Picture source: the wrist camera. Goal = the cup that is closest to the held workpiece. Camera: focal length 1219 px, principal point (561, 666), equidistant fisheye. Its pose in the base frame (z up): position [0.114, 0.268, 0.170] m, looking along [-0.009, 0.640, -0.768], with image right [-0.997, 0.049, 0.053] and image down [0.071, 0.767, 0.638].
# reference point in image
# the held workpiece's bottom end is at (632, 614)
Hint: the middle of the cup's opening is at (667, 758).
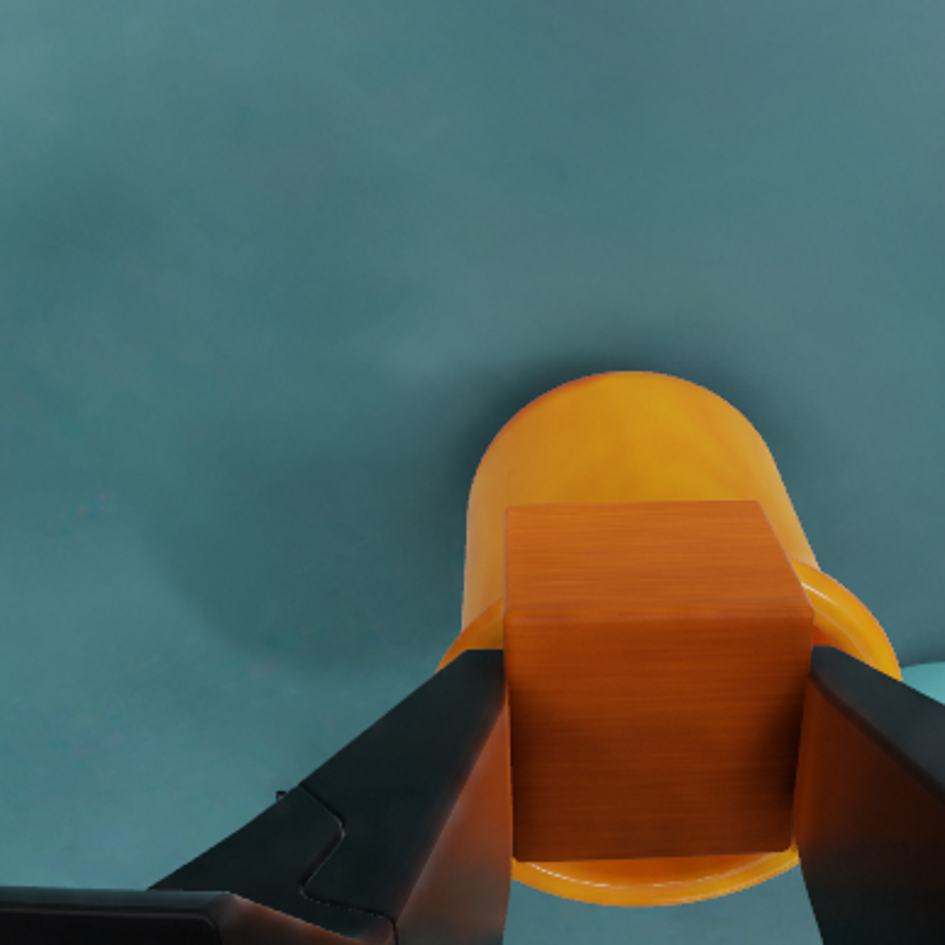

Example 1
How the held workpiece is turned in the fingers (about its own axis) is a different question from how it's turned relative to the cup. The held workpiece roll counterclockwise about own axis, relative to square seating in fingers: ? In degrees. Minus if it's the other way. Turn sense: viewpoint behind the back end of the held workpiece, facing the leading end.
+0.4
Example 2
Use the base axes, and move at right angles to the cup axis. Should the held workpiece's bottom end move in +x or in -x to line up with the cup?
-x
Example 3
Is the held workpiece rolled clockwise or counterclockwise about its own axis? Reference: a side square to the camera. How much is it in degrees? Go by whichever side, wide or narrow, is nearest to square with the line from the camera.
Clockwise, 11.0 degrees
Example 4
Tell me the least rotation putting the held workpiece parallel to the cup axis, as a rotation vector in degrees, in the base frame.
[-11, 0, 0]
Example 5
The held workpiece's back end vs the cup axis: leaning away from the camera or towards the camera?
Towards
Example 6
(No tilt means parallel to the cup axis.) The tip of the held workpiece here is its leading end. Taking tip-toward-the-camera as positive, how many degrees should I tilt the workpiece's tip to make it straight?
11.0 degrees
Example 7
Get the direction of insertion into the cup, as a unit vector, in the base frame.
[0.00, 0.00, -1.00]
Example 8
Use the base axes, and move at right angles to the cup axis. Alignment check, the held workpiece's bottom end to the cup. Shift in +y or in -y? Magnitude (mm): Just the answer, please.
+y, 27.2 mm
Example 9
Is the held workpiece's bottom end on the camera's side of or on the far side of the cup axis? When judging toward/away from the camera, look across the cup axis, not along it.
Camera's side
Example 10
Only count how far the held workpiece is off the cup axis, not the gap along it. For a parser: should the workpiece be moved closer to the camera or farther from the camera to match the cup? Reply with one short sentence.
It should be moved farther from the camera.
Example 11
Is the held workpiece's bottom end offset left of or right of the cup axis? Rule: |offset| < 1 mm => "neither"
Left
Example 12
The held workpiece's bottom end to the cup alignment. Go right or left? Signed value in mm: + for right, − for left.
+1.3
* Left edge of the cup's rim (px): (461, 790)
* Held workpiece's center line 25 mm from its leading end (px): (658, 744)
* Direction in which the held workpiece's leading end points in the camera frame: [-0.04, -0.48, 0.88]
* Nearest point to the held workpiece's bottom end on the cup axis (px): (673, 795)
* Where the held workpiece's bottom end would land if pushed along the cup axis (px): (626, 578)
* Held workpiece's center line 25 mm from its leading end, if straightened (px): (659, 787)
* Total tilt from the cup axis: 11.0 degrees
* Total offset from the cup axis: 27.6 mm
